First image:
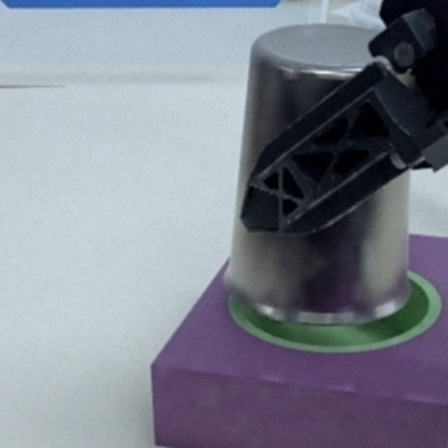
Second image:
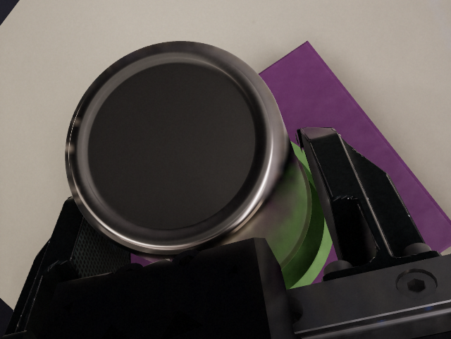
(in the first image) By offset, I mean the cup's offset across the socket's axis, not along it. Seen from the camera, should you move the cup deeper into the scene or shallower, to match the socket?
Shallower
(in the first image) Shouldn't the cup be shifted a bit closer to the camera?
Yes
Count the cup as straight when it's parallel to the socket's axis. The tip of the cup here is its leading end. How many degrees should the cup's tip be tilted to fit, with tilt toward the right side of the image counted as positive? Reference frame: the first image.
3.3°
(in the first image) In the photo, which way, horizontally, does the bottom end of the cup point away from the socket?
Left
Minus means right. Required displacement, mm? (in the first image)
-5.5 mm
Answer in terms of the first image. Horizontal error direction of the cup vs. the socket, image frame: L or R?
L
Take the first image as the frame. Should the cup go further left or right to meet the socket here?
right
